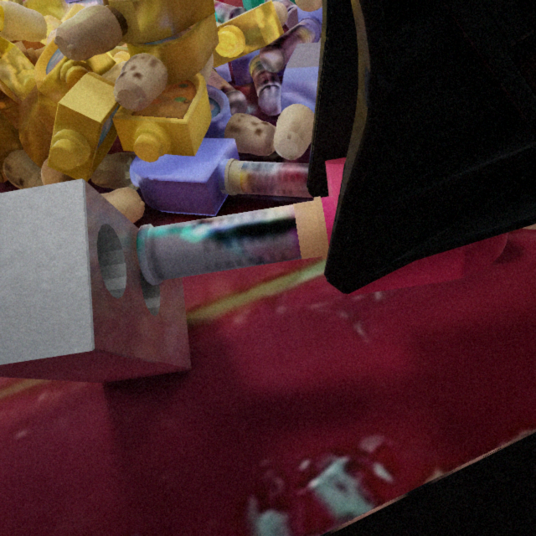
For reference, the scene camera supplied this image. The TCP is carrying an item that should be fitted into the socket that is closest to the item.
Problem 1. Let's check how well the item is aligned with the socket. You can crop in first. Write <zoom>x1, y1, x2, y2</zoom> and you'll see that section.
<zoom>90, 140, 360, 410</zoom>
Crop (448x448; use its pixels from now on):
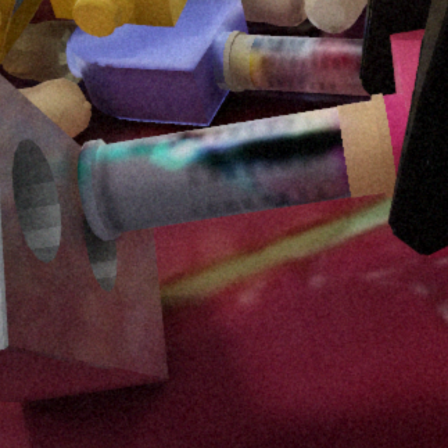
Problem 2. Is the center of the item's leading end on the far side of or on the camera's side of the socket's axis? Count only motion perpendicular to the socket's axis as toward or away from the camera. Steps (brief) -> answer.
Leading end at [93, 191], socket at [101, 240]
Gap along the axis ≈ 1.1 mm
Pushed straight in, it lands at [89, 192]
Its miss has a component of 3.8 px towards the camera
Scale that way ≈ 1.25 px/mm
Offset = 3.8 / 1.25 = 3.0 mm
Final answer: Camera's side
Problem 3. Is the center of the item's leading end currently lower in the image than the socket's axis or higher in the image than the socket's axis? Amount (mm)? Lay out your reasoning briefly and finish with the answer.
Leading end at [93, 191], socket at [101, 240]
Gap along the axis ≈ 1.1 mm
Pushed straight in, it lands at [89, 192]
Its miss has a component of 50.0 px up in the image
Scale that way ≈ 4.32 px/mm
Offset = 50.0 / 4.32 = 11.6 mm
Final answer: Higher, 11.6 mm
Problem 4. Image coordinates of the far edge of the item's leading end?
[107, 190]
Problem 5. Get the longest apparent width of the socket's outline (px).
104 px
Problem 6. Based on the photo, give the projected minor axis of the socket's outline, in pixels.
30 px
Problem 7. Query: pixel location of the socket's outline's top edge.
[92, 189]
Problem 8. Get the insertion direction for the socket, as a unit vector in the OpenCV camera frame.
[-0.99, 0.16, 0.07]
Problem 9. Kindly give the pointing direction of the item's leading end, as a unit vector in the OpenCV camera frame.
[-0.99, 0.15, 0.08]
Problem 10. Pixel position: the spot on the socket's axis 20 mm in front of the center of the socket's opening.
[184, 227]
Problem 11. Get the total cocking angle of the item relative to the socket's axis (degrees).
1°
